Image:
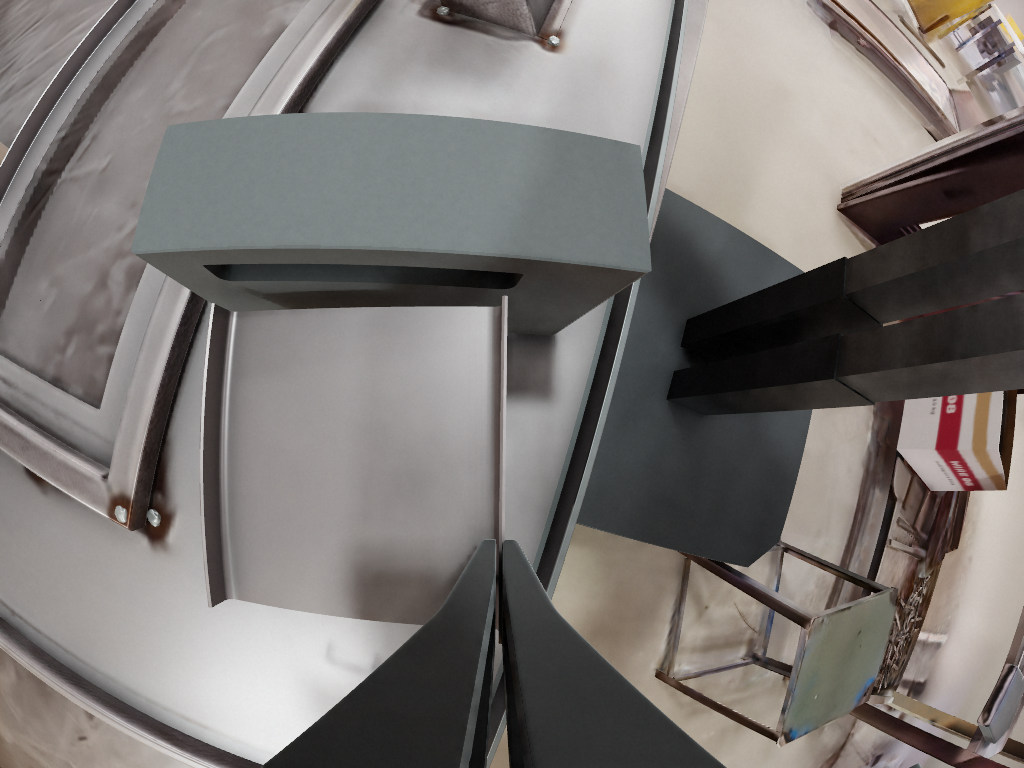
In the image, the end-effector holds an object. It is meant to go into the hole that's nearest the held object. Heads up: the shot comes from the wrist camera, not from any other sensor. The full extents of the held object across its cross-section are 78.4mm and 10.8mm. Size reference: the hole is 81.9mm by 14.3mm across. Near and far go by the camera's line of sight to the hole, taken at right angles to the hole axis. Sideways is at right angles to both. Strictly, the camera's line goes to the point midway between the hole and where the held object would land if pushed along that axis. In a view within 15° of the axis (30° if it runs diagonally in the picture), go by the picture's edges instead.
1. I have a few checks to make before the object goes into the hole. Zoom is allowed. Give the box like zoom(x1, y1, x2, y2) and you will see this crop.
zoom(70, 138, 700, 768)
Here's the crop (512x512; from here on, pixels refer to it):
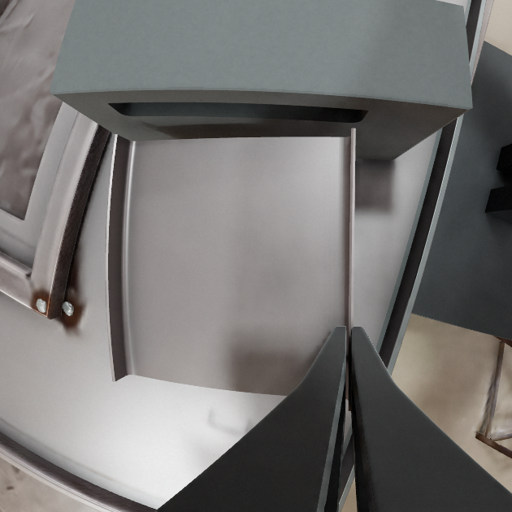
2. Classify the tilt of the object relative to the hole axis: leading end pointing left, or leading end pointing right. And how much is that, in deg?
0°
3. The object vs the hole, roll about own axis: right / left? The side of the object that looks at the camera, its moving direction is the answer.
Left
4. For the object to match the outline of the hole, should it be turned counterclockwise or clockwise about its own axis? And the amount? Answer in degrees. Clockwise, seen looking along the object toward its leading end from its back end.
10° clockwise
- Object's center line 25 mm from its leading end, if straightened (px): (222, 216)
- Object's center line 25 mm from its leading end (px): (221, 216)
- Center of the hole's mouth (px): (234, 110)
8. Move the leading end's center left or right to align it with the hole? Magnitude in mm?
1.6 mm right
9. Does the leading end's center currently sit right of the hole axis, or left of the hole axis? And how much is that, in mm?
1.6 mm left
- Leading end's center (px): (227, 134)
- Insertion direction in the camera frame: [0.02, -1.00, 0.09]
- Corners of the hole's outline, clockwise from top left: (107, 103), (369, 110), (359, 123), (124, 116)
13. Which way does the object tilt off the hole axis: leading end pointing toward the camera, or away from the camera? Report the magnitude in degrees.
1° away
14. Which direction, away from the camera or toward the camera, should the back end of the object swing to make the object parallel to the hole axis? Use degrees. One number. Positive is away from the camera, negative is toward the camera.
1
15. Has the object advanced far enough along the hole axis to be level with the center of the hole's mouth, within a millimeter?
No
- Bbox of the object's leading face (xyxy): [115, 127, 355, 141]
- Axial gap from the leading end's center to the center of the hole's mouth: 7.6 mm
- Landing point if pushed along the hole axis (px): (229, 110)
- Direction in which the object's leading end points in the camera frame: [0.01, -0.99, 0.11]
